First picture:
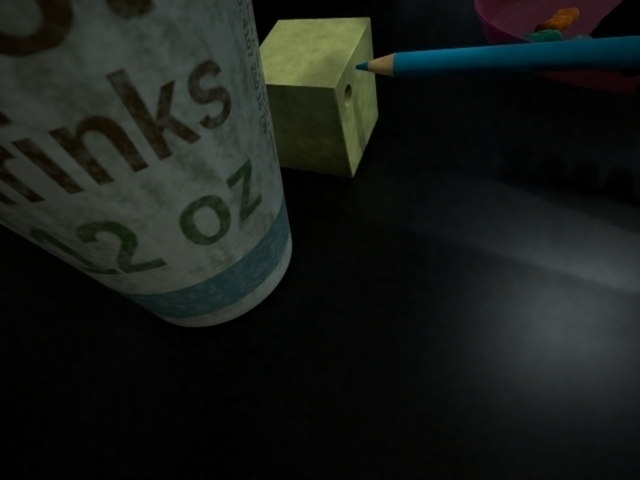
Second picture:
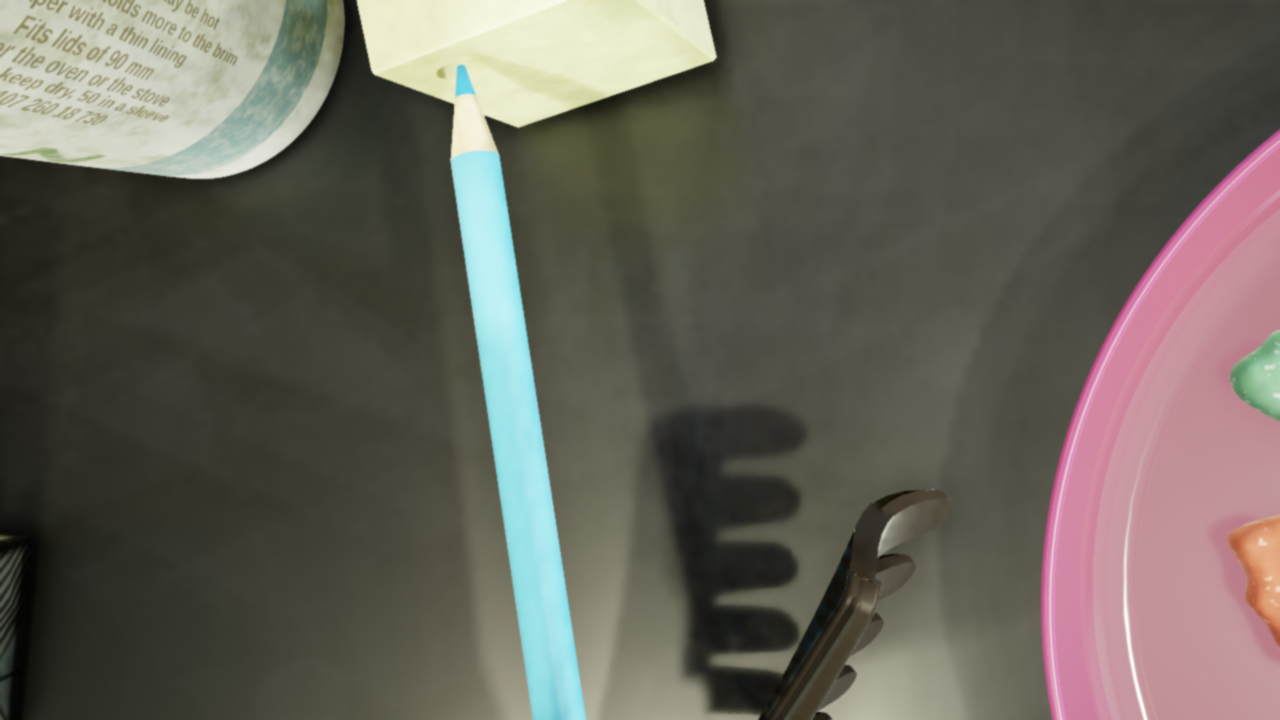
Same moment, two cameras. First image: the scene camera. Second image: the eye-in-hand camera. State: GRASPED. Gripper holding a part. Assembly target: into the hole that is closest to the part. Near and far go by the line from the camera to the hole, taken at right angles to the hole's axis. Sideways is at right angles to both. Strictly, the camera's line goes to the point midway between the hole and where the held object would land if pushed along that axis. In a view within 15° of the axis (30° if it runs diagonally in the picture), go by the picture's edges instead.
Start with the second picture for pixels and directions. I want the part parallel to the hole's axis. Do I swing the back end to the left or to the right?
Right
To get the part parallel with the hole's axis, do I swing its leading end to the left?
Yes
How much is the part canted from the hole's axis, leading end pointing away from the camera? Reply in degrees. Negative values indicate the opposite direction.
+4
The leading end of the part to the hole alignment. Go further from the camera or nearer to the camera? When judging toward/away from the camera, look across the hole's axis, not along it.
Further
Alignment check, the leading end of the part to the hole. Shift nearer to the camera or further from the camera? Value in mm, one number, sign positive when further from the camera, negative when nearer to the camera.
+9
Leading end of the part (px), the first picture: [355, 67]
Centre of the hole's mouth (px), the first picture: [348, 95]
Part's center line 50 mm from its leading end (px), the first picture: [518, 58]
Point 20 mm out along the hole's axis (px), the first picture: [401, 98]
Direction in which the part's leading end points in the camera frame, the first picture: [-0.88, -0.19, 0.44]
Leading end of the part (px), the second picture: [460, 64]
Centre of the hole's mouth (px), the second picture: [460, 69]
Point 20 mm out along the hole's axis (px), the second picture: [487, 194]
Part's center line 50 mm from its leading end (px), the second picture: [511, 398]
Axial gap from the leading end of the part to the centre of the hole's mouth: 3 mm
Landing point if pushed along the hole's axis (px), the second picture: [457, 48]
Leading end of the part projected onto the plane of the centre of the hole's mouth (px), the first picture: [348, 67]
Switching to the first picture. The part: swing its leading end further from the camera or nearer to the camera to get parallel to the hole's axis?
Nearer
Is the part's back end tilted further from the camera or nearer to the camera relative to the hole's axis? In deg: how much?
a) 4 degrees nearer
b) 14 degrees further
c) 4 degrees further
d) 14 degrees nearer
a
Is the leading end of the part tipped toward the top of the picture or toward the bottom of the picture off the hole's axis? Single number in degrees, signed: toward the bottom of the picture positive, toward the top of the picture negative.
+4
